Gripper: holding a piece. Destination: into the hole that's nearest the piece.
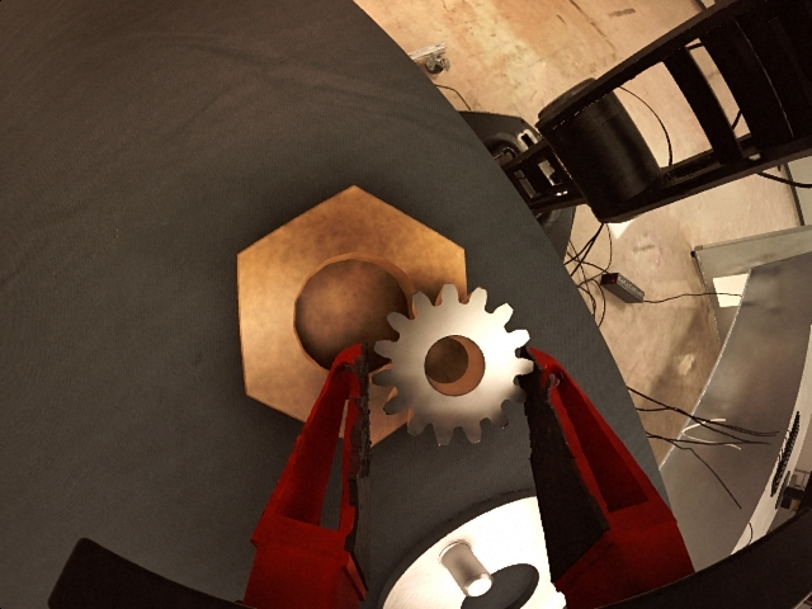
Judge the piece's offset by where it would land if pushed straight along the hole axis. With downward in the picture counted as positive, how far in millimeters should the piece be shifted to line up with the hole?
-5.9 mm
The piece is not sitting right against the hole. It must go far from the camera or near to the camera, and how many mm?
Near to the camera, by 29.4 mm.
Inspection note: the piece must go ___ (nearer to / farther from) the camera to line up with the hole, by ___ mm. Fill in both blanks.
Nearer to, 29.4 mm
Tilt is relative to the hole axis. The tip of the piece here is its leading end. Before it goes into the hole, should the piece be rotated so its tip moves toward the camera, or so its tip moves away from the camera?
It should be rotated so its tip moves toward the camera.
